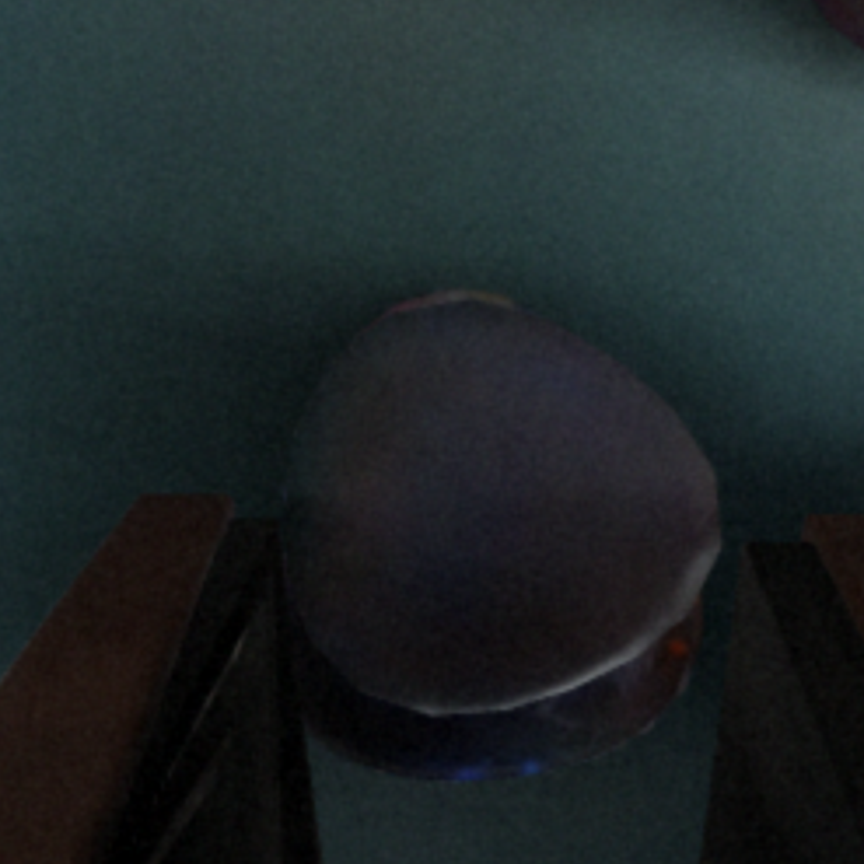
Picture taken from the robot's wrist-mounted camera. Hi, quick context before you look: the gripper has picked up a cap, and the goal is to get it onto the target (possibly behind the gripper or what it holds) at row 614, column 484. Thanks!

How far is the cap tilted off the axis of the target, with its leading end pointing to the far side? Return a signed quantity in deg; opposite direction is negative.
2
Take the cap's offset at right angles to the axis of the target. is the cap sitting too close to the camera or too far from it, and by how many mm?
too close to the camera, 7.8 mm
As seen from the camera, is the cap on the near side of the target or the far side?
near
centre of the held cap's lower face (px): [490, 514]
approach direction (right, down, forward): [-0.08, -0.47, 0.88]
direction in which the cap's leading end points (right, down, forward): [-0.03, -0.46, 0.89]
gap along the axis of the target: 5.6 mm
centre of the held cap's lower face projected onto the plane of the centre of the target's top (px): [483, 472]
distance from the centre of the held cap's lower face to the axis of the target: 7.8 mm
